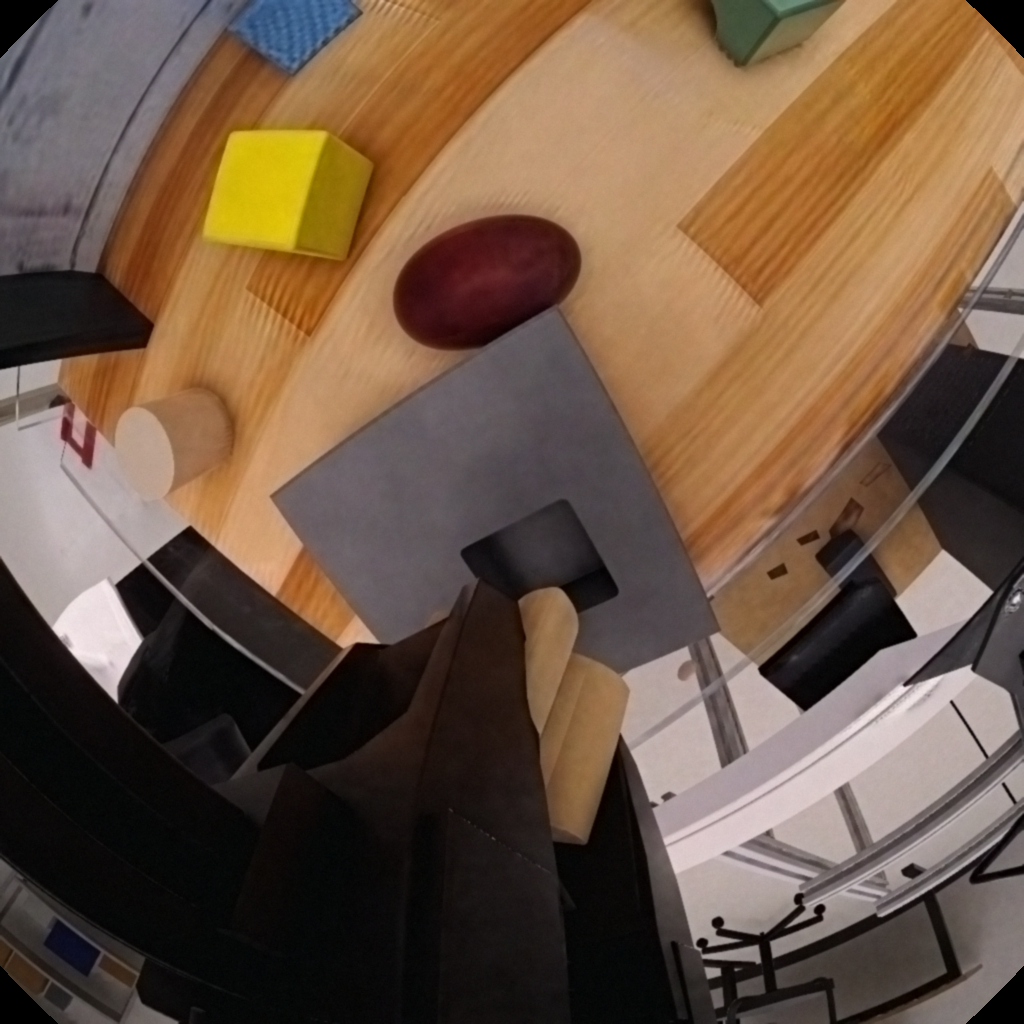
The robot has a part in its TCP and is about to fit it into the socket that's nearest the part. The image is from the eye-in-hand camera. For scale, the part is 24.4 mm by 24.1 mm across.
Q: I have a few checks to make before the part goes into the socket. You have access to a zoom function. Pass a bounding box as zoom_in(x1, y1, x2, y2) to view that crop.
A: zoom_in(290, 410, 680, 800)
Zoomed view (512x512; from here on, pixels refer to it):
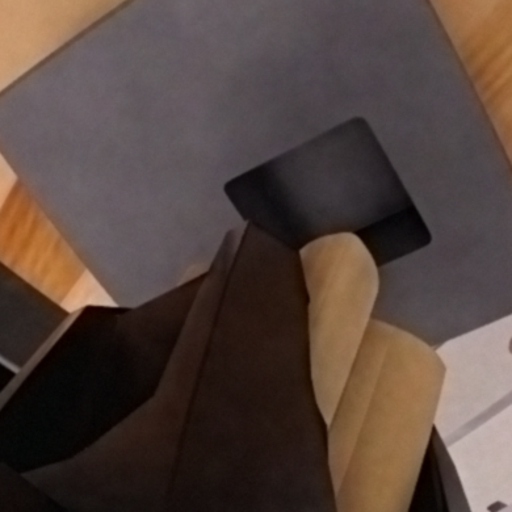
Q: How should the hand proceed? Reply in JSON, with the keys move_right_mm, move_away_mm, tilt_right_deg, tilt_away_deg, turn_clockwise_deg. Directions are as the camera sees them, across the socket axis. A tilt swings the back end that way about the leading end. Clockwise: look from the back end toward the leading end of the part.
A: {"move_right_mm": -0.1, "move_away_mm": 4.0, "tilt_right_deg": 13, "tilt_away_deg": -14, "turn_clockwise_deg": 0}
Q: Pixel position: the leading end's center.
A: (316, 320)
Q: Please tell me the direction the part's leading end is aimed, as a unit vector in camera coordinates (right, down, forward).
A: [0.34, -0.56, 0.75]
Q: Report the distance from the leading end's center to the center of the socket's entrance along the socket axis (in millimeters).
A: 31.6 mm
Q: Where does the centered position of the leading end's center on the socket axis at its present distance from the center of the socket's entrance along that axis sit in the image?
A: (312, 345)
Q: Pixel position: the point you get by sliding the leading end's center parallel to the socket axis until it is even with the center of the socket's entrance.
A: (331, 193)
